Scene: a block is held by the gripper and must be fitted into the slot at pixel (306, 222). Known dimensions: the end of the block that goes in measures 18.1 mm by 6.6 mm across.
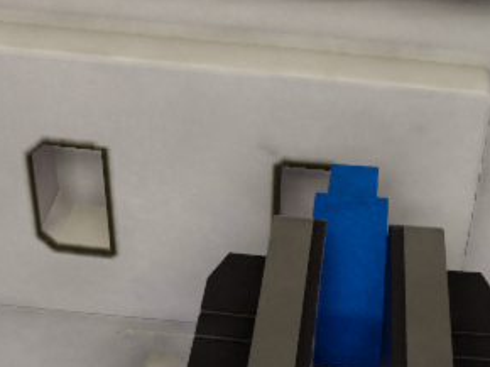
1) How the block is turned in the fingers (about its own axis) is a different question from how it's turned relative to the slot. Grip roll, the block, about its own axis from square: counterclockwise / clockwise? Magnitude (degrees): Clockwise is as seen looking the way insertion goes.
3° counterclockwise
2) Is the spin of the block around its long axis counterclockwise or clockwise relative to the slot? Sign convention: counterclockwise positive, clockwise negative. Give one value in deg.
3
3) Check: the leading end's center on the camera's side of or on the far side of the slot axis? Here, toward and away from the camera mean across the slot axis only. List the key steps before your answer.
Leading end at [353, 216], slot at [306, 222]
Gap along the axis ≈ 12.8 mm
Pushed straight in, it lands at [357, 164]
Its miss has a component of 62.8 px towards the camera
Scale that way ≈ 5.24 px/mm
Offset = 62.8 / 5.24 = 12.0 mm
Final answer: camera's side
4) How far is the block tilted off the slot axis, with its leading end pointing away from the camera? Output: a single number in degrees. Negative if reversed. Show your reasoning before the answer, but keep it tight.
Leading end at [353, 216]
20 mm back along its center line: [346, 312]
If it were straight, that would be at [346, 313]
The difference has a component of 0.6 px towards the camera
At about 5.77 px/mm, that's 0.6 / 5.77 = 0.1 mm
Its tail end leans asin(0.1 / 20) = 0° that way
Final answer: 0
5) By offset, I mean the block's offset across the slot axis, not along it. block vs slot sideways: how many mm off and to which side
6.9 mm, right
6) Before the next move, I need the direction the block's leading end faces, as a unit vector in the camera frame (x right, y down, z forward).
[0.07, -0.64, 0.76]
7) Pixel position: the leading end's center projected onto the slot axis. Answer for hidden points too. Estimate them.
[299, 275]
